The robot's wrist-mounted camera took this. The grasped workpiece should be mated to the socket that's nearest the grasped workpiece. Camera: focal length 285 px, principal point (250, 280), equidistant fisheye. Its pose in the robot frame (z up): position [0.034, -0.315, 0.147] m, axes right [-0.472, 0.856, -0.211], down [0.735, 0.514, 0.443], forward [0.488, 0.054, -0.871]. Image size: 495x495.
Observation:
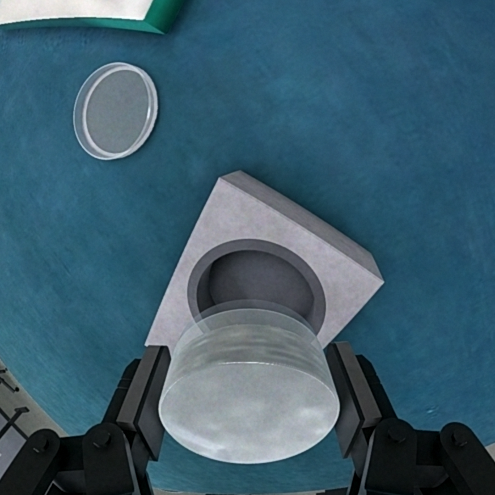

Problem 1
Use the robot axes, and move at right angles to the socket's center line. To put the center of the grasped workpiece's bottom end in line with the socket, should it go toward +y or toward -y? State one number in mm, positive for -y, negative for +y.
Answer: +6

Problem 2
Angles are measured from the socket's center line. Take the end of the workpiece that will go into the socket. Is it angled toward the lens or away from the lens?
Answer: Away from the lens

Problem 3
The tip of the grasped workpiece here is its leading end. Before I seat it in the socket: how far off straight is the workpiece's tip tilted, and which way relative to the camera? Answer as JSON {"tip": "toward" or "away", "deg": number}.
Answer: {"tip": "away", "deg": 3}
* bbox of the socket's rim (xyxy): [196, 249, 314, 353]
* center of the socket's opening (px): (253, 307)

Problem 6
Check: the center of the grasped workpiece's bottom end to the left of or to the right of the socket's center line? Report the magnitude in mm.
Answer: right, 6 mm

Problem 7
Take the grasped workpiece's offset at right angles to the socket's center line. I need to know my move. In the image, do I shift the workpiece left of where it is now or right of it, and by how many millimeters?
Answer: Left of it, 6 mm
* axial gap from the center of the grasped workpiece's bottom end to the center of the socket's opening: 32 mm

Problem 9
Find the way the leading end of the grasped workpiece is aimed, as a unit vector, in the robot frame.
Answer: [0.11, -0.20, -0.97]
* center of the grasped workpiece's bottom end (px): (248, 360)
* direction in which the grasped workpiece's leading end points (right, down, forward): [-0.01, -0.45, 0.89]
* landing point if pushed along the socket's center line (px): (262, 316)
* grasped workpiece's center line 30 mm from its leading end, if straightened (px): (227, 422)

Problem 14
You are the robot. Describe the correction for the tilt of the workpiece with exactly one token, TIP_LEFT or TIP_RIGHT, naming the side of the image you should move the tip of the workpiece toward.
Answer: TIP_RIGHT
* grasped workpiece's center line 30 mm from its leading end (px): (249, 424)

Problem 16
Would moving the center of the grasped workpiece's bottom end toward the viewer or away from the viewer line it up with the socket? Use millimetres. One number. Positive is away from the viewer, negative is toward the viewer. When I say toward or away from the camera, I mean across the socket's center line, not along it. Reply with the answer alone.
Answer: -3

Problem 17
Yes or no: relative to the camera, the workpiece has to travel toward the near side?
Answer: Yes
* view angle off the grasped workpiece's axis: 43 degrees
